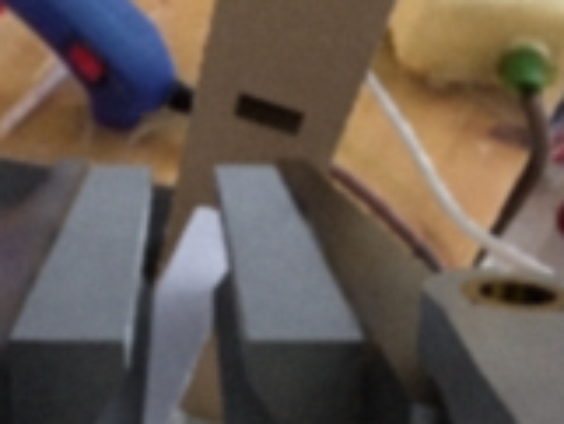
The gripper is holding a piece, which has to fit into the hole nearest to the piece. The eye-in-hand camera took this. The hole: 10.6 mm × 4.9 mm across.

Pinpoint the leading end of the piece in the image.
[224, 218]
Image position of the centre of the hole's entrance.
[268, 114]
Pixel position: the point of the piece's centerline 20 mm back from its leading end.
[182, 312]
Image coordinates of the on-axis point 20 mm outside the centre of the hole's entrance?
[233, 206]
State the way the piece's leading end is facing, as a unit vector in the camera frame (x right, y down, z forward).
[0.30, -0.68, 0.66]
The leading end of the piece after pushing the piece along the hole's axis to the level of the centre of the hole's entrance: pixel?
[257, 132]
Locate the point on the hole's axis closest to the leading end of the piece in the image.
[235, 201]
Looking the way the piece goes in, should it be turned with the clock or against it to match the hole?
With it
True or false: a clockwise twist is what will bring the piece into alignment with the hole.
True
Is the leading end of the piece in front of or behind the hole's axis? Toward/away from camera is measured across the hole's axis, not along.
Behind
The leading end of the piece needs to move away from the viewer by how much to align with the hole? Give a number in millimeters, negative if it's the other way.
-4.3
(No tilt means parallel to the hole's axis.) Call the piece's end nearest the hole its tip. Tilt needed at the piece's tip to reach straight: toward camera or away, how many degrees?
Toward, 7°
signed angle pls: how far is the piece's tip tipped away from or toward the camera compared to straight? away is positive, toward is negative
+7°
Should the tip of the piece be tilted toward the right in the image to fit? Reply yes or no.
no
